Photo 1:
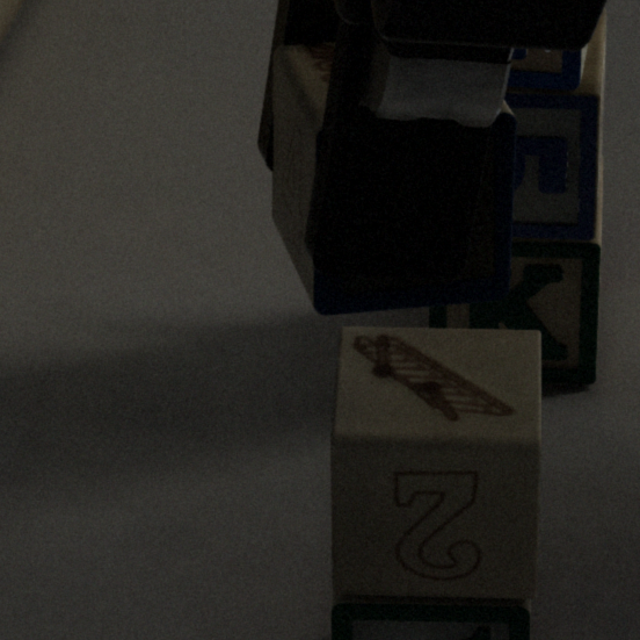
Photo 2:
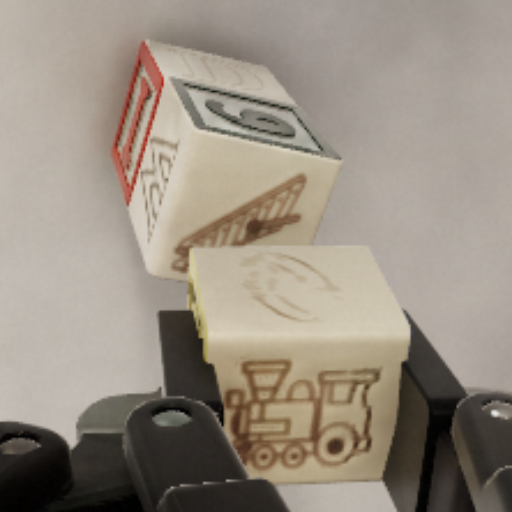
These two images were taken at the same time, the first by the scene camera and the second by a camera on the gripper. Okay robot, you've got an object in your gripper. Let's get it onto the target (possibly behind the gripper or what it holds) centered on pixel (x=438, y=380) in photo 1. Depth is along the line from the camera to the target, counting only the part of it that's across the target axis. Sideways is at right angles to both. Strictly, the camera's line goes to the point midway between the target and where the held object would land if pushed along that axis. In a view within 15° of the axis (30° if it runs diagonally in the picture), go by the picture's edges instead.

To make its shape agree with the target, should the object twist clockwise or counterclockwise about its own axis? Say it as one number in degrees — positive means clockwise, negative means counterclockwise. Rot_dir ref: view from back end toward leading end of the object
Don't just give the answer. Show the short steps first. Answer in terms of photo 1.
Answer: Across its leading end, its midline runs from [292, 270] to [483, 254]
Matched to the target, that would run from [290, 259] to [486, 266]
So it's rolled about 15° counterclockwise
=> 15
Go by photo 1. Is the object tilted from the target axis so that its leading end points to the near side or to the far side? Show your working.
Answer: Leading end at [388, 262]
10 mm back along its center line: [389, 199]
If it were straight, that would be at [387, 203]
The difference has a component of 4.2 px to the far side
At about 3.72 px/mm, that's 4.2 / 3.72 = 1.1 mm
Its back end leans asin(1.1 / 10) = 6° that way, so its leading end points to the near side
=> Near side
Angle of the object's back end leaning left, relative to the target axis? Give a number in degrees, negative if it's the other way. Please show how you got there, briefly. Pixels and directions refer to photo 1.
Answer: Leading end at [388, 262]
10 mm back along its center line: [389, 199]
If it were straight, that would be at [387, 203]
The difference has a component of 1.7 px right
At about 7.04 px/mm, that's 1.7 / 7.04 = 0.2 mm
Its back end leans asin(0.2 / 10) = 1° that way, so its leading end points left
=> -1
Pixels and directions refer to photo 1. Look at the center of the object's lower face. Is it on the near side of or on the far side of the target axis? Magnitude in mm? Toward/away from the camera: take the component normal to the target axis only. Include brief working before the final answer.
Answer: Photo 1: leading end at [388, 262], target at [438, 380]
Photo 2: leading end at [273, 317], target at [247, 220]
Let g be the gap along the axis, d the offset away from photo 1's camera, and s the offset to the right in photo 1
s ≈ -7.3 mm
In photo 1 it looks 16.8 mm out along the axis: 0.82 g + 0.57 d = 16.8
In photo 2 it looks 16.8 mm out along the axis: 0.51 g - 0.57 d - 0.65 s = 16.8
Solving: g = 21.7 mm, d = -1.7 mm
=> 1.7 mm to the near side
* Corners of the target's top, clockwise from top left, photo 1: [339, 321], [543, 325], [542, 442], [328, 437]
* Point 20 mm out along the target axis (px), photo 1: [439, 266]
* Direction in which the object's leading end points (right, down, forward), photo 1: [0.01, 0.89, 0.46]
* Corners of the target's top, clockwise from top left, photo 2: [194, 127], [346, 162], [292, 303], [147, 277]
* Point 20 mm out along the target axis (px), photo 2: [274, 273]
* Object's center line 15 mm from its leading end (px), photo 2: [288, 364]
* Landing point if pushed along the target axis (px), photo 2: [244, 256]
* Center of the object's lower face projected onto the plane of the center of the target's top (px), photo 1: [388, 387]
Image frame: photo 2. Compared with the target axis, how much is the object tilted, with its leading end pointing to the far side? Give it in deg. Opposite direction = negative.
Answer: 5
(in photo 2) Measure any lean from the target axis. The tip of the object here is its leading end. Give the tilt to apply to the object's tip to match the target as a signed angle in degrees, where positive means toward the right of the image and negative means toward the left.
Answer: -4°
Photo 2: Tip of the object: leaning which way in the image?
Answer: Right
